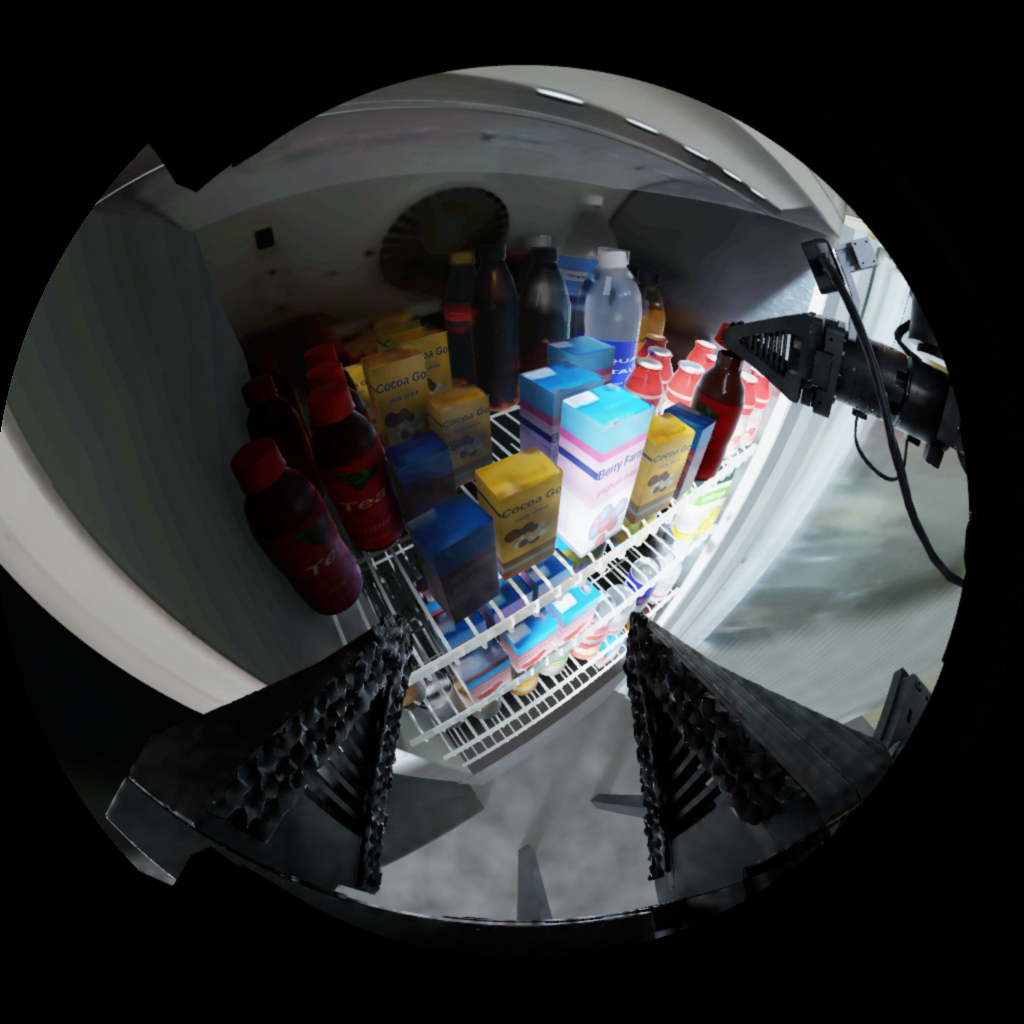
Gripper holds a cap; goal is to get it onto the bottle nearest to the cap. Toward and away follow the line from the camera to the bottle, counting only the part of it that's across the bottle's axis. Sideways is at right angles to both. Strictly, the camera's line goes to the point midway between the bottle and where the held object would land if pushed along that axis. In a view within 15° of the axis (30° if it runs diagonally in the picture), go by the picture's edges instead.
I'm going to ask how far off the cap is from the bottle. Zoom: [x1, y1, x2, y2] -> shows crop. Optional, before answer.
[670, 290, 770, 390]
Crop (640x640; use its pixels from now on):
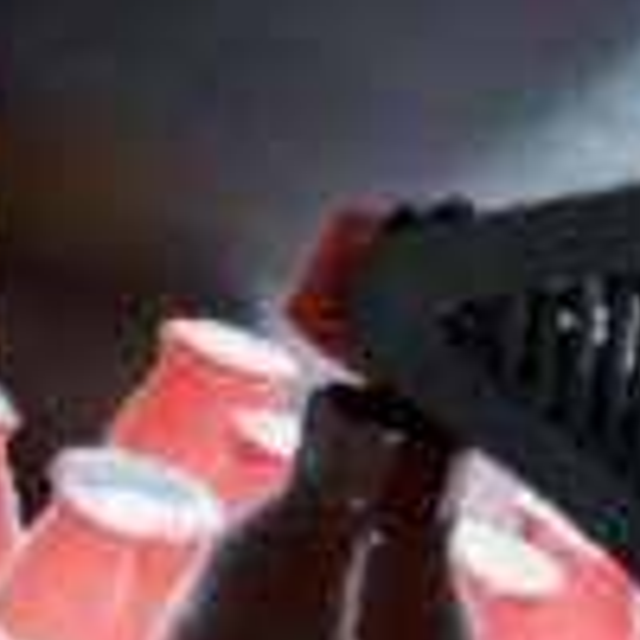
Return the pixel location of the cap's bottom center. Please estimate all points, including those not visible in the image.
(381, 358)
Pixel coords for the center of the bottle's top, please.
(392, 415)
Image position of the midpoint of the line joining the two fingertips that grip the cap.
(375, 283)
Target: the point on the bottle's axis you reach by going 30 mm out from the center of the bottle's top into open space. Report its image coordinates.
(443, 217)
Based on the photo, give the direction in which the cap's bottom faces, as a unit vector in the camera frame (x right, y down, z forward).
[-0.11, 0.59, 0.80]
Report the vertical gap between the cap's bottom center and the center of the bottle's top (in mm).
8.2 mm
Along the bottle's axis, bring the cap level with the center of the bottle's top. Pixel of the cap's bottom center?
(367, 411)
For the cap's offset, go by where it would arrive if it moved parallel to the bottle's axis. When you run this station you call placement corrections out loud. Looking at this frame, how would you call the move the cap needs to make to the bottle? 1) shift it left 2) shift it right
2
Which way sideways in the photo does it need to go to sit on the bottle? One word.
right
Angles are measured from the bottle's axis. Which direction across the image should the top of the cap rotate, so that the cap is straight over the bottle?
Left
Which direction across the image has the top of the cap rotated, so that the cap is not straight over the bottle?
Right
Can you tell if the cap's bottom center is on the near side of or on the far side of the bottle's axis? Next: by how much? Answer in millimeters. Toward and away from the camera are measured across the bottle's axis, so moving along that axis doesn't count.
Unclear from this view: somewhere between 9.0 mm to the near side and 6.0 mm to the far side. A closer look or another angle would help.
